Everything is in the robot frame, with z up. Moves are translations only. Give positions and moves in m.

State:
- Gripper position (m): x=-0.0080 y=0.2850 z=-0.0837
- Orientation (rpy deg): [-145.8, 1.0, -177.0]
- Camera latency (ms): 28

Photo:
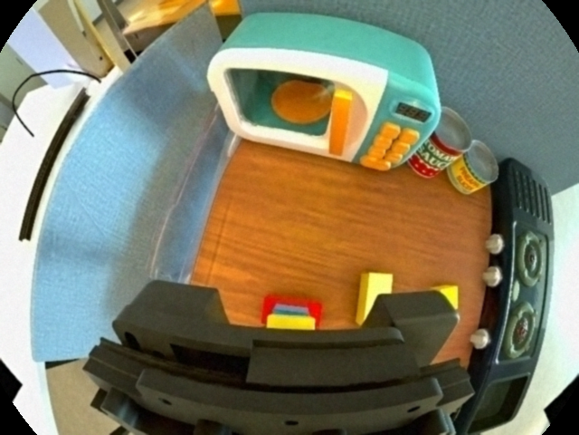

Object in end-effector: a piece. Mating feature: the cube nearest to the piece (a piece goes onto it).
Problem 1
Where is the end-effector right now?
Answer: x=-0.0080 y=0.2850 z=-0.0837
